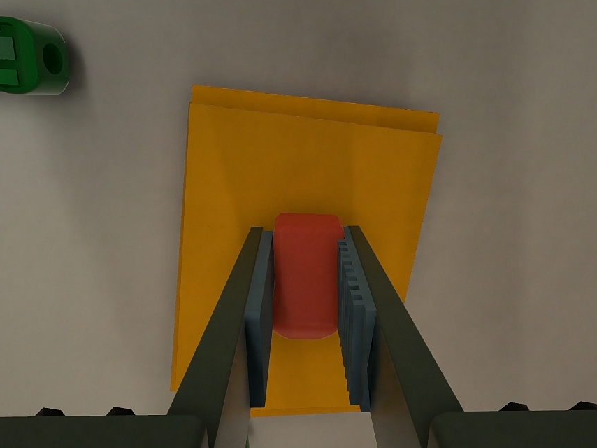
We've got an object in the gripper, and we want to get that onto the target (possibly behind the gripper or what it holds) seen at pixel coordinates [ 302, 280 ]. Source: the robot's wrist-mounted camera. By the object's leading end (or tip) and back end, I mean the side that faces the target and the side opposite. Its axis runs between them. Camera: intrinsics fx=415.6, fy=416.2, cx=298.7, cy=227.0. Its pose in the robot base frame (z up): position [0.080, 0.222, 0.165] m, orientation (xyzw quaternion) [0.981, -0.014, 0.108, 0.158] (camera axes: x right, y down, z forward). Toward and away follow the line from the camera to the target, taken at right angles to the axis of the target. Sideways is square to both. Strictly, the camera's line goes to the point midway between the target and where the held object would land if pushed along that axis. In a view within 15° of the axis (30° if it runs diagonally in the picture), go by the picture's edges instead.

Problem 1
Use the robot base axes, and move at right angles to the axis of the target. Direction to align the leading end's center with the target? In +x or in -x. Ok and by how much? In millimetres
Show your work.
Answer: Move right ≈ -2.8 mm, along [0.89, 0.45, 0.00]
Move away from the camera ≈ 6.6 mm, along [0.45, -0.89, 0.00]
x: -2.8 × 0.89 + 6.6 × 0.45 = 0.5 mm
So: +x, 0.5 mm
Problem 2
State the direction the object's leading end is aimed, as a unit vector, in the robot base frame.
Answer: [0.19, 0.09, -0.98]
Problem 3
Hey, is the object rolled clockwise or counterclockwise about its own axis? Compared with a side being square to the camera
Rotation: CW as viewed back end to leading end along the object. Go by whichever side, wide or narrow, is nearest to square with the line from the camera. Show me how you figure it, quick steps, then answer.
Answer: Across its leading end, its midline runs from (273, 264) to (336, 266)
Square to the camera, that would run from (273, 268) to (336, 263)
So it's rolled about 7° clockwise
So: Clockwise
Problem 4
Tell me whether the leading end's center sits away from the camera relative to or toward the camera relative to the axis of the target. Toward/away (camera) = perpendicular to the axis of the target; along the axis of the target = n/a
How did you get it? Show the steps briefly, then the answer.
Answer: Leading end at (304, 265), target at (302, 280)
Gap along the axis ≈ 4.7 mm
Pushed straight on, it lands at (301, 260)
Its miss has a component of 18.4 px toward the camera
Scale that way ≈ 2.79 px/mm
Offset = 18.4 / 2.79 = 6.6 mm
So: Toward
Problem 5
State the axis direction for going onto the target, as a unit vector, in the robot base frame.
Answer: [0.00, 0.00, -1.00]
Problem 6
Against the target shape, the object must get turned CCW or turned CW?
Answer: CW
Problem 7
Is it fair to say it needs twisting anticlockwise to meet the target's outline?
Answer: No
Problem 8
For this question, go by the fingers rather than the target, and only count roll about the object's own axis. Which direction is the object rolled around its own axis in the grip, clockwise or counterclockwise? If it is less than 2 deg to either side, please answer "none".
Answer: Clockwise
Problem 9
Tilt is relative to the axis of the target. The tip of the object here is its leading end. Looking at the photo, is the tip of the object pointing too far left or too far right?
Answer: It's pointing too far right.
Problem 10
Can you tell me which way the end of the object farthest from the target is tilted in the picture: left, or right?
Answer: Left
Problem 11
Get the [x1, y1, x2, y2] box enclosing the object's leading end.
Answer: [272, 212, 339, 313]
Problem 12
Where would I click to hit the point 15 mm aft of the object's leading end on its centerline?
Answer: (306, 292)
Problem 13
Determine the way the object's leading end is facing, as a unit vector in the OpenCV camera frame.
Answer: [-0.02, -0.40, 0.92]
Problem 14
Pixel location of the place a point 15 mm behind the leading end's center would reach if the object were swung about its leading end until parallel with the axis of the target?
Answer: (317, 287)
